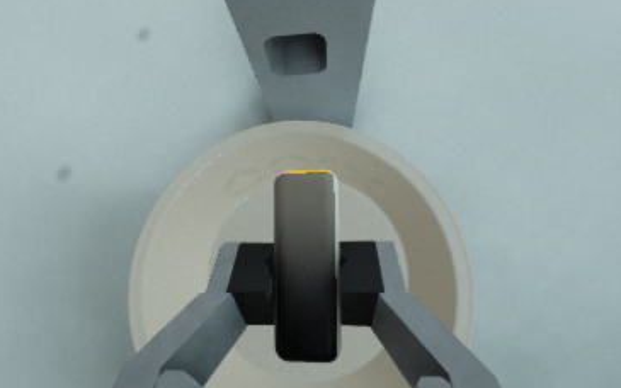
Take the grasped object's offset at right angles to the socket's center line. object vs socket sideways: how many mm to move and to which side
2 mm, left

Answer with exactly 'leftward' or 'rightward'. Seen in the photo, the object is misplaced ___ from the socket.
rightward

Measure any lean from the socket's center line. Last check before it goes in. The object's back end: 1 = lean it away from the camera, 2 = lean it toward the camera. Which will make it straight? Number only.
2

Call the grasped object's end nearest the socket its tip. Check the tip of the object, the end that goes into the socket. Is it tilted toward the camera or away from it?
Toward the camera
